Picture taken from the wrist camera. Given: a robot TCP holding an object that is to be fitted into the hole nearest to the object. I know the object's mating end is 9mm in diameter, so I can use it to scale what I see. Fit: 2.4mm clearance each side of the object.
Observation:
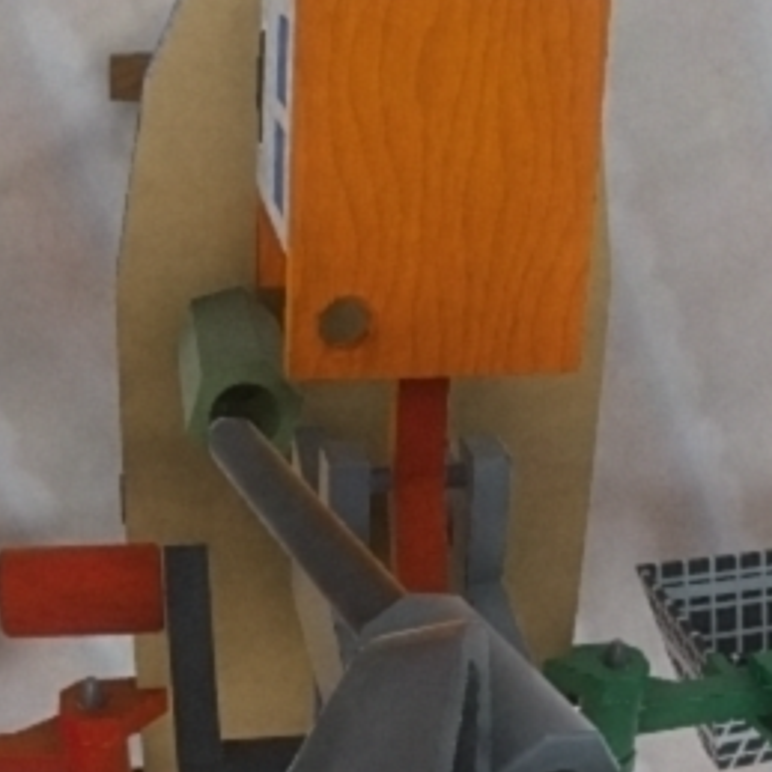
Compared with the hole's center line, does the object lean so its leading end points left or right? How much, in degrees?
Left, 13.0 degrees
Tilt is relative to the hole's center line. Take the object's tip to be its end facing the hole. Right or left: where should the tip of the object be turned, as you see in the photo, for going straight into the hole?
right
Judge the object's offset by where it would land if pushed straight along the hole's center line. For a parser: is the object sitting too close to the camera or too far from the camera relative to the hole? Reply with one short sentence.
It is too close to the camera.
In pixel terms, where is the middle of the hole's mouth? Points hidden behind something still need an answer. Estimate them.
(245, 416)
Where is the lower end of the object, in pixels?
(221, 427)
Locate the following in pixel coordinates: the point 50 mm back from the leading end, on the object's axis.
(323, 548)
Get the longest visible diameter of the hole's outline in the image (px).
73 px
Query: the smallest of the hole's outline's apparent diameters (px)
67 px
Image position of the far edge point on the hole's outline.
(252, 449)
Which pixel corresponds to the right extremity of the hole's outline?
(281, 409)
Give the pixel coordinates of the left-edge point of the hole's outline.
(209, 423)
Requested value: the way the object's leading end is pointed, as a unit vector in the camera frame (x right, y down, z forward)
[-0.43, -0.27, 0.86]
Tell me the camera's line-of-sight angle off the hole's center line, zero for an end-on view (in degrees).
23.2 degrees
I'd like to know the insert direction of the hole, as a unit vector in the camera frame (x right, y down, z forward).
[-0.22, -0.32, 0.92]
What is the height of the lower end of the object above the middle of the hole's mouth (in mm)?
15 mm
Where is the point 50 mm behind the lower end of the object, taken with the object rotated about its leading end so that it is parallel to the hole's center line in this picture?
(247, 566)
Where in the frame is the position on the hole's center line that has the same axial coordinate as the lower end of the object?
(252, 449)
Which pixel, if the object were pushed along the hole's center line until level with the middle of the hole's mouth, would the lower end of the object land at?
(216, 396)
